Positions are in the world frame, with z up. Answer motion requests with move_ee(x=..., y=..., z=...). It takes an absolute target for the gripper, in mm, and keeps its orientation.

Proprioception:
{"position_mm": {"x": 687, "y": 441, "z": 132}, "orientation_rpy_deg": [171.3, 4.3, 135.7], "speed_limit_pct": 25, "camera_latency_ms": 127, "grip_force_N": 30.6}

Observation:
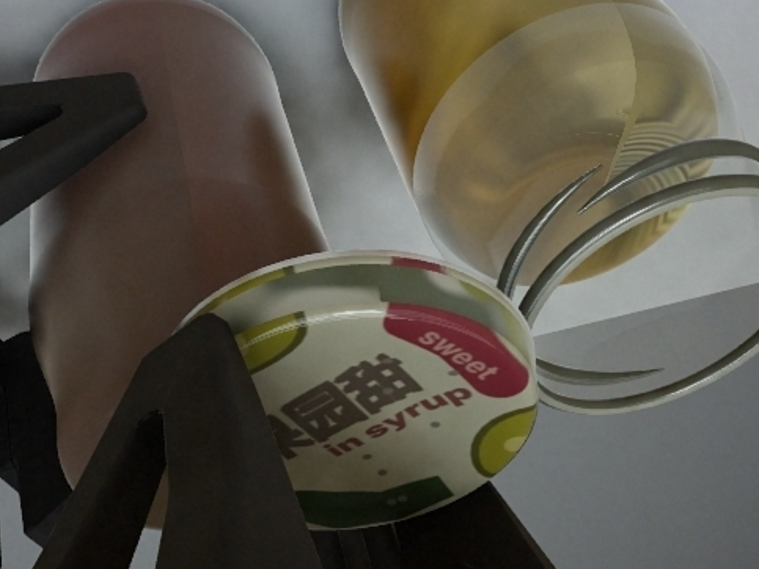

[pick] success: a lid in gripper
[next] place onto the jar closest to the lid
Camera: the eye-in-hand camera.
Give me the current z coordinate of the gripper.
132
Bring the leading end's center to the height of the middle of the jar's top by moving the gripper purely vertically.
move_ee(x=687, y=441, z=124)
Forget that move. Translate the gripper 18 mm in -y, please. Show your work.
Now at {"x": 687, "y": 441, "z": 132}
Move by {"x": 0, "y": -18, "z": 0}
x: 687 + 0 = 687
y: 441 - 18 = 423
z: 132 + 0 = 132
=> move_ee(x=687, y=423, z=132)
